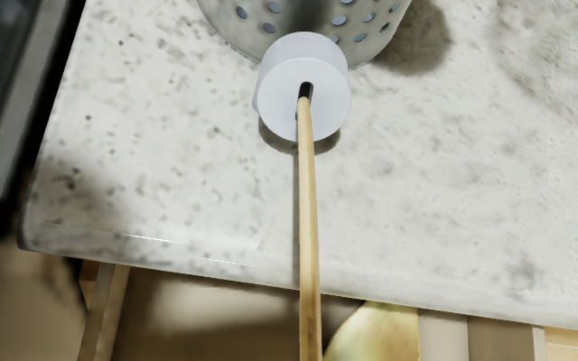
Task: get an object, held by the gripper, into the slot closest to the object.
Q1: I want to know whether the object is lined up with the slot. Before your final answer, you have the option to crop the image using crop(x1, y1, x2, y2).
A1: crop(220, 40, 370, 190)
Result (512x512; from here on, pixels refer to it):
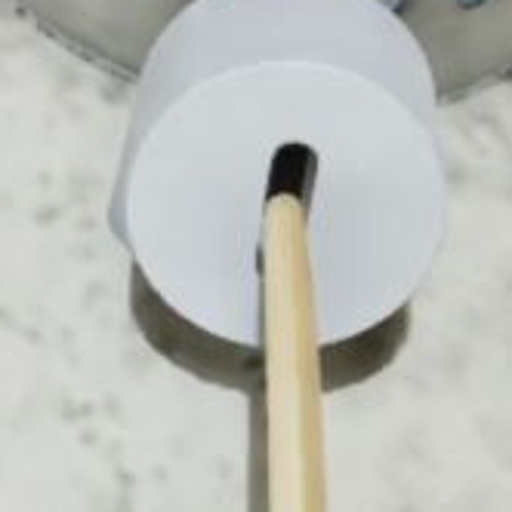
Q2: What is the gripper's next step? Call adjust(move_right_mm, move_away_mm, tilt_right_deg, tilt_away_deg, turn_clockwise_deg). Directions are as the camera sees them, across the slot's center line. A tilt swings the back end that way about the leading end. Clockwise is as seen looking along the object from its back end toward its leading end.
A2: adjust(-0.5, -2.6, 0, 0, 16)
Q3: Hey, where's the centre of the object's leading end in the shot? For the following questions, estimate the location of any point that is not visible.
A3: (289, 242)
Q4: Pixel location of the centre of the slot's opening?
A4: (285, 213)
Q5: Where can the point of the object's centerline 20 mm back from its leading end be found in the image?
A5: (289, 325)
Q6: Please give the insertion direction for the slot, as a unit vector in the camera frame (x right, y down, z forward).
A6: [0.02, -0.57, 0.82]
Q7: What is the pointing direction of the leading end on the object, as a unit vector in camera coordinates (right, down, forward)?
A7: [0.02, -0.58, 0.82]
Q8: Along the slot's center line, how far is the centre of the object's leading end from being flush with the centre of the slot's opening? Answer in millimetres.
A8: 3 mm
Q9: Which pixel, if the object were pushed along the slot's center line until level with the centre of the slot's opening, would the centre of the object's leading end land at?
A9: (289, 231)
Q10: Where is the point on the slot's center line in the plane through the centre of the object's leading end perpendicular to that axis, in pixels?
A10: (285, 224)
